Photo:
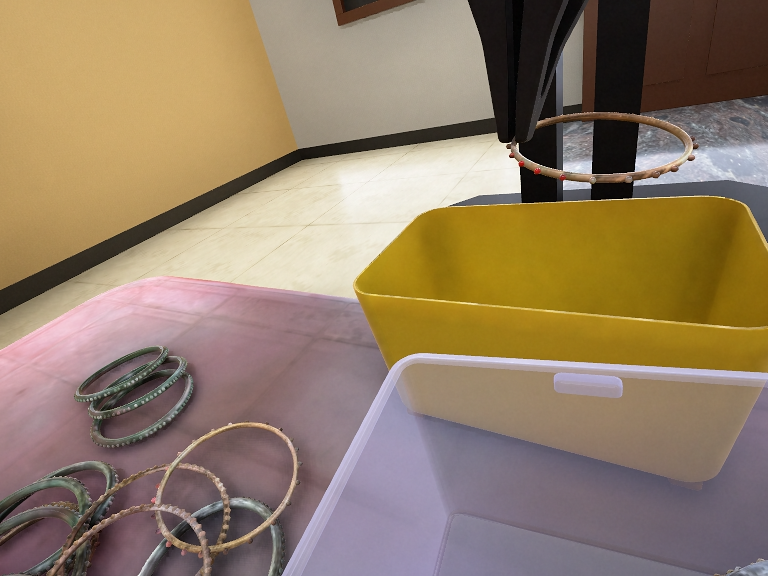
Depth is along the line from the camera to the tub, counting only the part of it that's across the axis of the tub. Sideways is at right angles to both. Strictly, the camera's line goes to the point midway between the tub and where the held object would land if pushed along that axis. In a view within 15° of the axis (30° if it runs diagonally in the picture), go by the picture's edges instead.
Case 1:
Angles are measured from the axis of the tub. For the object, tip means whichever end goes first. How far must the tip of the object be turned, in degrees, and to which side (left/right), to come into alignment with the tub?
8 degrees, right
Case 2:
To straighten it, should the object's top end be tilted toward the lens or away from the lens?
Away from the lens, 8 degrees.
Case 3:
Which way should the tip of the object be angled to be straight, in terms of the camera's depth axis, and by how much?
Toward the camera, 8°
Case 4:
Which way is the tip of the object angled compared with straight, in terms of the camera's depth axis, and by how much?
Away from the camera, 8°
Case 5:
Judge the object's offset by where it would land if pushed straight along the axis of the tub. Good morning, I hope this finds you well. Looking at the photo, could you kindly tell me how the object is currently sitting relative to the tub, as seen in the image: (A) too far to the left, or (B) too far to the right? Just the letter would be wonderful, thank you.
B
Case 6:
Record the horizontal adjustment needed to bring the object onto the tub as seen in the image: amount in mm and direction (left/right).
18 mm left
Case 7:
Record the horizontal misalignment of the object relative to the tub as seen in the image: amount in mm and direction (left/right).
18 mm right
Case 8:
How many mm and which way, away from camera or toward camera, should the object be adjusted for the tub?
16 mm toward the camera.
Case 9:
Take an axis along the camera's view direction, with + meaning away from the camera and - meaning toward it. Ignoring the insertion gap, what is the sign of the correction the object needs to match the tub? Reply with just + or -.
-
